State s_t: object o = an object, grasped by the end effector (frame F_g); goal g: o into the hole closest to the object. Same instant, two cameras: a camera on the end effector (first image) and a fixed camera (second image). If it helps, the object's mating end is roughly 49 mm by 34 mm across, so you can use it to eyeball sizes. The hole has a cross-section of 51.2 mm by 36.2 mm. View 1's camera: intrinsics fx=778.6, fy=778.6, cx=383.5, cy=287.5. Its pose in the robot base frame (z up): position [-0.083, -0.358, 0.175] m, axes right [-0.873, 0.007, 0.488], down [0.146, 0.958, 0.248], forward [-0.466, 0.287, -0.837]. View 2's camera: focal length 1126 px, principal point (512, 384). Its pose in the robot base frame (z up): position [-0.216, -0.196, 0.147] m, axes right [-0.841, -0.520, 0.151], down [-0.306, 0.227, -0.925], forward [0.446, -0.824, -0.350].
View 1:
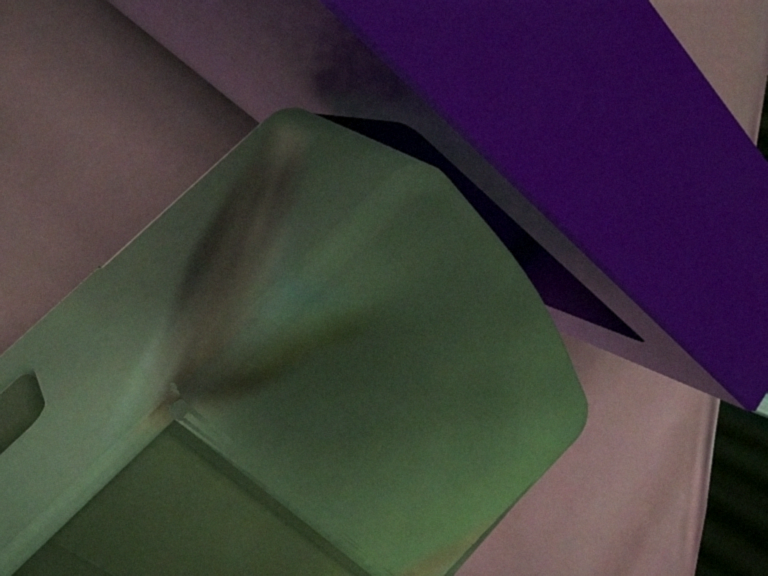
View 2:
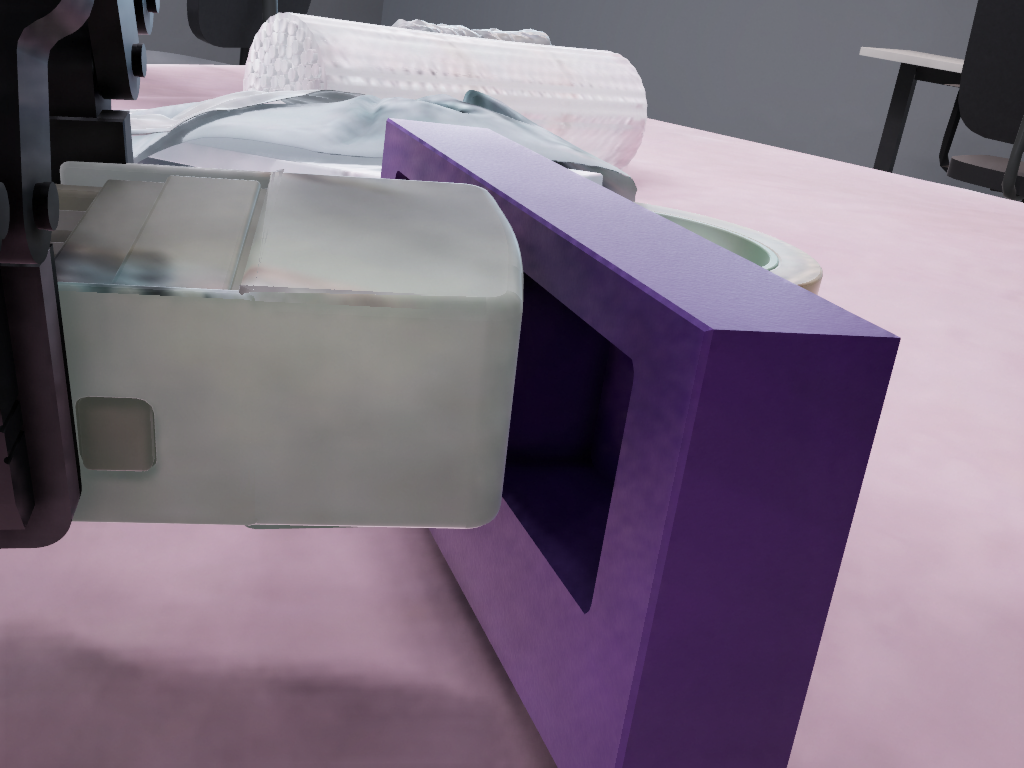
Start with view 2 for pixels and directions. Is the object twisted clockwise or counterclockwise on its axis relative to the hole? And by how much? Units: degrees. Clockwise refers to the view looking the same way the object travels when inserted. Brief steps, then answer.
Across its leading end, its midline runs from (498, 442) to (520, 237)
Matched to the hole, that would run from (500, 449) to (519, 232)
So it's rolled about 8° clockwise
So: 8° clockwise
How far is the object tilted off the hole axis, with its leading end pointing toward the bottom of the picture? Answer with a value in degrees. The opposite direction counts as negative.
1
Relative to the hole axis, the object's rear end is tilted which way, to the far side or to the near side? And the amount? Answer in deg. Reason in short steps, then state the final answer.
If it were straight, the object would be seen about 70° from end-on
It's seen about 82° from end-on
Its rear end leans 82 - 70 = 12° to the far side, so its leading end points to the near side
So: 12° to the far side
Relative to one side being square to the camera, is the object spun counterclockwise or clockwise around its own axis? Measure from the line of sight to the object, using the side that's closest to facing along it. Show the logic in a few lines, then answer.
Across its leading end, its midline runs from (498, 442) to (520, 237)
Square to the camera, that would run from (504, 457) to (514, 230)
So it's rolled about 26° clockwise
So: Clockwise
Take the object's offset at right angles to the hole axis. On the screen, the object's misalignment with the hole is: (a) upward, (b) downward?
(a) upward
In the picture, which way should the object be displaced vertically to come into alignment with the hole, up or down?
Down
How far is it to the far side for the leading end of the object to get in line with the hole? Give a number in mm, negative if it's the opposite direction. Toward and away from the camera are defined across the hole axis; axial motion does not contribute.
-1.8
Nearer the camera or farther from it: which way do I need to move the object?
Nearer the camera.
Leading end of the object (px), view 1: (459, 246)
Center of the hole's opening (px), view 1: (465, 225)
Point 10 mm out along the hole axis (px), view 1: (427, 282)
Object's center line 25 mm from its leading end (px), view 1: (321, 382)
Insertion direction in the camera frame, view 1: [0.56, -0.83, 0.08]
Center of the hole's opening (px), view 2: (543, 420)
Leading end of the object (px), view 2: (509, 344)
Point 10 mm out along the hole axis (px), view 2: (479, 419)
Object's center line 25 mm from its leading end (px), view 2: (338, 337)
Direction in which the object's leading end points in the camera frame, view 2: [0.99, 0.04, 0.14]
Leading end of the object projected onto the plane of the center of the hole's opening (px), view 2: (540, 345)
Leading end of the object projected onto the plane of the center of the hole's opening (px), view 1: (480, 215)
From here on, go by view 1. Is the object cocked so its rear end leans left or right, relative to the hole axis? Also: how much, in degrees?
12° left
